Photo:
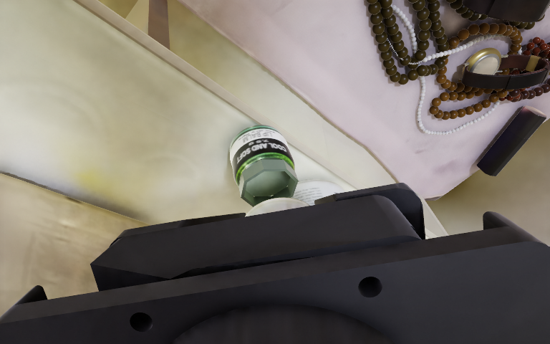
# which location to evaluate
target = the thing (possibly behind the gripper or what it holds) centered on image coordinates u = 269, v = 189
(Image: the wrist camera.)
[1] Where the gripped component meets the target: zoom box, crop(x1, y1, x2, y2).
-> crop(200, 170, 330, 300)
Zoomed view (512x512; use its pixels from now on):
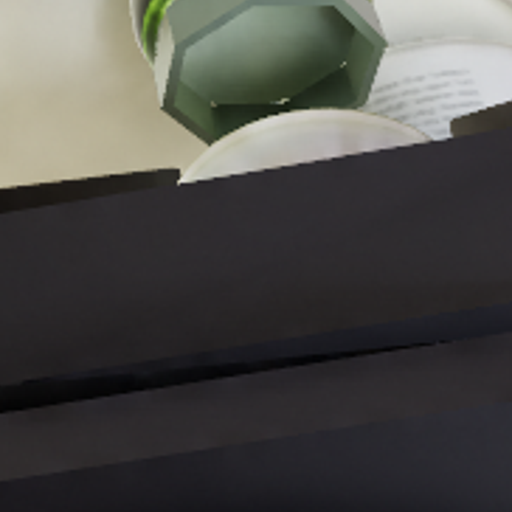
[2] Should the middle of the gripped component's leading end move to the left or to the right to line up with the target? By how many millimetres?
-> Left, 0.3 mm
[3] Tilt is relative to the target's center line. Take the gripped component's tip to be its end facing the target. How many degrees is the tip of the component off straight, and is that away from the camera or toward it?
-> 8.1°, away from the camera
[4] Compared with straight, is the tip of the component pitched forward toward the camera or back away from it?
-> The tip is pitched back away from the camera.
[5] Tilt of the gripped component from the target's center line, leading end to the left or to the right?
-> Right
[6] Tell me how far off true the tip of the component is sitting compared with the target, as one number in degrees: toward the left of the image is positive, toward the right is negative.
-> -7.7°
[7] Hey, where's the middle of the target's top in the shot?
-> (274, 75)
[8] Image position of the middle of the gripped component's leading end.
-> (319, 219)
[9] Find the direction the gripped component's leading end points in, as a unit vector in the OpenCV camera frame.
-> [-0.06, -0.62, 0.78]
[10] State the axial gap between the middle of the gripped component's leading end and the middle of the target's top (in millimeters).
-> 21.6 mm
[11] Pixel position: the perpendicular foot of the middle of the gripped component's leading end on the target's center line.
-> (316, 222)
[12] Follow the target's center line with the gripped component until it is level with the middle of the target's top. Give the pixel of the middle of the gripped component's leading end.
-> (276, 73)
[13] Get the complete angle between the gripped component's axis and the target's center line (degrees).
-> 11.2°
